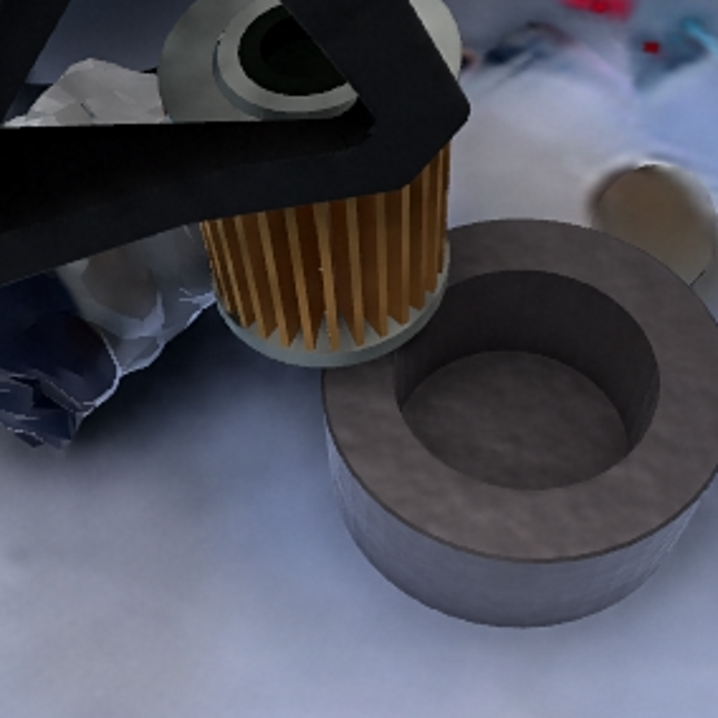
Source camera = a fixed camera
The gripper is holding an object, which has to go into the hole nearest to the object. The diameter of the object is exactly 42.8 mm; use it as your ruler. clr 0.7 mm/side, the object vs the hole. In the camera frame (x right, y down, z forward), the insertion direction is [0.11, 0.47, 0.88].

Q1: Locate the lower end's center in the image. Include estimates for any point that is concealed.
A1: (329, 267)
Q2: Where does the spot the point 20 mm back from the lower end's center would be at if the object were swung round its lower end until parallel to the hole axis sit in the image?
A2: (321, 190)
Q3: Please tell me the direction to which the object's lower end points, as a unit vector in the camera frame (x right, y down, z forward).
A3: [0.11, 0.46, 0.88]
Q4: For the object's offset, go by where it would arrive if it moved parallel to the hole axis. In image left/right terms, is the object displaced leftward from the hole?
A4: Yes
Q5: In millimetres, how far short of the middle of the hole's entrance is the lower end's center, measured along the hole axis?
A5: 2.2 mm
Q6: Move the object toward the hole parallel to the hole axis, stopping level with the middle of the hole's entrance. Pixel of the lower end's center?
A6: (329, 274)
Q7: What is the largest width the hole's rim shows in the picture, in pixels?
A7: 267
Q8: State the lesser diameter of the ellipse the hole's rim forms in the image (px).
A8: 219
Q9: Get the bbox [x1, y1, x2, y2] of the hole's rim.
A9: [392, 269, 659, 490]
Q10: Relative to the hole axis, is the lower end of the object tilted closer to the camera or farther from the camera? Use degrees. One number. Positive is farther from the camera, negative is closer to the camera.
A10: 1
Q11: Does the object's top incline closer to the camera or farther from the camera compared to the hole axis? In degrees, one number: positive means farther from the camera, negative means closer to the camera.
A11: -1
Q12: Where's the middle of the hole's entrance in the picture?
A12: (523, 373)
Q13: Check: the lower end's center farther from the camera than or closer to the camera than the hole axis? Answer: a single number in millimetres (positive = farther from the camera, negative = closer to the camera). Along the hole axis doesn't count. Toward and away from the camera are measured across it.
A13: 20.5
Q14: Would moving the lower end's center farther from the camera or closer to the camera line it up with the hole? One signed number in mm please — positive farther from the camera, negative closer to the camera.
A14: -20.5
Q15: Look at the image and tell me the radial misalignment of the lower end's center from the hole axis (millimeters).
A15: 40.1
